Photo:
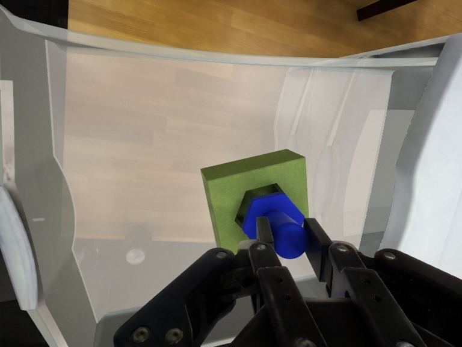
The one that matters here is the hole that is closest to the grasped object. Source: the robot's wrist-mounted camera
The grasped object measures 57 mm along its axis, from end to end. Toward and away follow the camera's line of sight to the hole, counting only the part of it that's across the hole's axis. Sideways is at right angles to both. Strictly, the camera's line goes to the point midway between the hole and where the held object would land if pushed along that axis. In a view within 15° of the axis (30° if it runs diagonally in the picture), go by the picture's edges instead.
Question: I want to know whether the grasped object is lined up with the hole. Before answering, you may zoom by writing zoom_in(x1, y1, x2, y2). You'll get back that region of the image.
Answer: zoom_in(170, 140, 340, 310)
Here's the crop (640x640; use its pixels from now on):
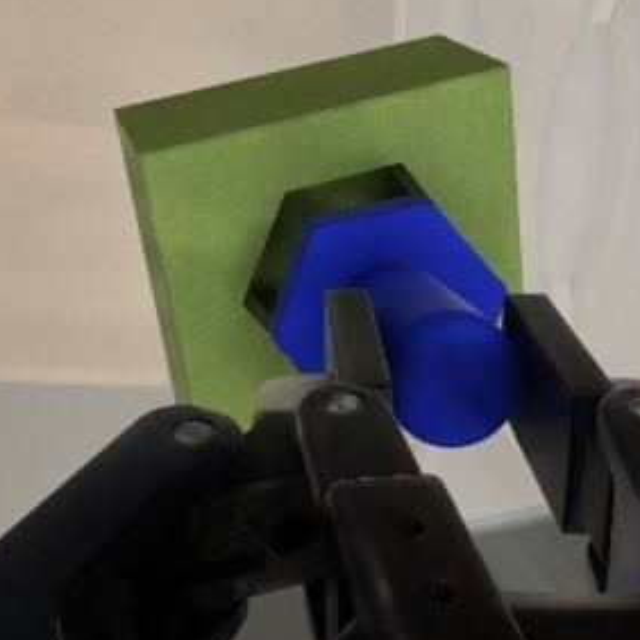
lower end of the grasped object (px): [378, 301]
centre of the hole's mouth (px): [356, 272]
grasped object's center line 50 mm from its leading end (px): [445, 371]
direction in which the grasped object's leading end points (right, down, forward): [-0.06, -0.05, 1.00]
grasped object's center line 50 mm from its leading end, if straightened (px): [497, 438]
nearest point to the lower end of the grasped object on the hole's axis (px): [371, 289]
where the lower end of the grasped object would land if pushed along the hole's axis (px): [363, 283]
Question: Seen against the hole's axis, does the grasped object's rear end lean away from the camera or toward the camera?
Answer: toward
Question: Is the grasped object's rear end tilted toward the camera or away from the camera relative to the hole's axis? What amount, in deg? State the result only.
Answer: toward, 19°
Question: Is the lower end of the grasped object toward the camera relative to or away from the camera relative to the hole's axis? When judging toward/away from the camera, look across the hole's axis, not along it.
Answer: away
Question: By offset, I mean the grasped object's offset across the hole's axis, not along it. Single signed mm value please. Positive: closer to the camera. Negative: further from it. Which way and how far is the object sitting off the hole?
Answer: -3.5
